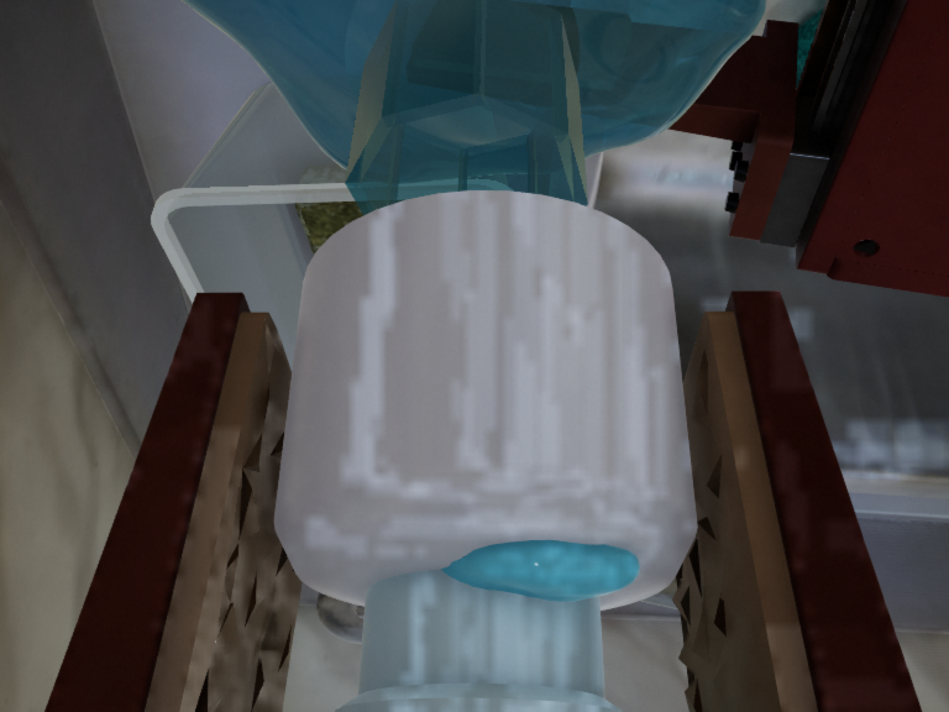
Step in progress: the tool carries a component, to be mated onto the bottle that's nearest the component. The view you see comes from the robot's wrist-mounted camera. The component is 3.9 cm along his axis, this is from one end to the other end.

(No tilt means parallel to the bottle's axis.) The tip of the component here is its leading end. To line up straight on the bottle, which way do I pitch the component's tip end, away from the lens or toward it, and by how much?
Away from the lens, 7°
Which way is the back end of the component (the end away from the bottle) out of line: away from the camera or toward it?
Away from the camera
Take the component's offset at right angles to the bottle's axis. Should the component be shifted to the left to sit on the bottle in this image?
Yes
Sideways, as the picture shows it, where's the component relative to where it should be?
Too far right
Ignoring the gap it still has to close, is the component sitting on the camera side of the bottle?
Yes
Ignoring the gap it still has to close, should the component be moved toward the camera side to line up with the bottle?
No
